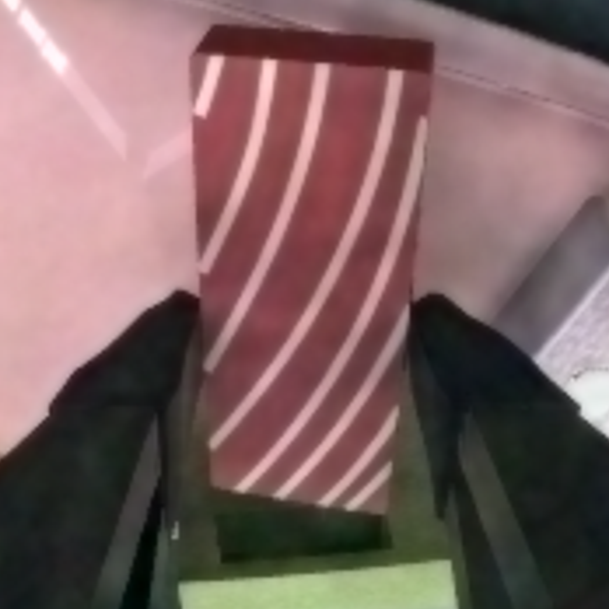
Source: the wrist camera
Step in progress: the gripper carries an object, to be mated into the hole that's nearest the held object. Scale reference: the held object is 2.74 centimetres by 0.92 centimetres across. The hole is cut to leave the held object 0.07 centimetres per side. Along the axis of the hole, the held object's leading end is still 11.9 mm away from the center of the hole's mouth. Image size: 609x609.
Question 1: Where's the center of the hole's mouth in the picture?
(302, 531)
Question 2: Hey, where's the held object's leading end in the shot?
(302, 481)
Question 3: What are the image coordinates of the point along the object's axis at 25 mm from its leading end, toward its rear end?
(306, 363)
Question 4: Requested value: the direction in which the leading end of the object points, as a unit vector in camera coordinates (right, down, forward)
[-0.02, 0.83, 0.56]
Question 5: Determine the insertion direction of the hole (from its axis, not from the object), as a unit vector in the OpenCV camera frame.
[0.00, 0.83, 0.56]
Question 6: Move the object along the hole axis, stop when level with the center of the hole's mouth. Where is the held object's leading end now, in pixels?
(303, 528)
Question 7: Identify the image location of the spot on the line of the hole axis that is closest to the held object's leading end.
(302, 485)
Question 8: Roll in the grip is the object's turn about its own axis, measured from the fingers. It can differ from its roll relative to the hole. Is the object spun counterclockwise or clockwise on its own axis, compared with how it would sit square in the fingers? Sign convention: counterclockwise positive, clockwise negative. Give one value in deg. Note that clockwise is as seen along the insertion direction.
-11
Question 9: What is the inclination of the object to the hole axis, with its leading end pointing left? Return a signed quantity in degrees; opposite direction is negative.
+1
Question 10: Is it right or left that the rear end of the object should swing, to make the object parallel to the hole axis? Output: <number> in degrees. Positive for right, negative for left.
-1
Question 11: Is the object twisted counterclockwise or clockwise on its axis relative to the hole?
clockwise
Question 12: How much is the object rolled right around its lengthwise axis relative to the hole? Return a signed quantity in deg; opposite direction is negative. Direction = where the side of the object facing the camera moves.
-16
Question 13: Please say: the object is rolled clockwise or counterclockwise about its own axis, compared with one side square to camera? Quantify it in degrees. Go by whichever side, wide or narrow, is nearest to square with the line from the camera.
9 degrees clockwise
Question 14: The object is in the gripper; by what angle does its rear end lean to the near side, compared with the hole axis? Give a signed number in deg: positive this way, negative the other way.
0
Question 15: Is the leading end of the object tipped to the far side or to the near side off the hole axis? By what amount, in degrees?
0 degrees
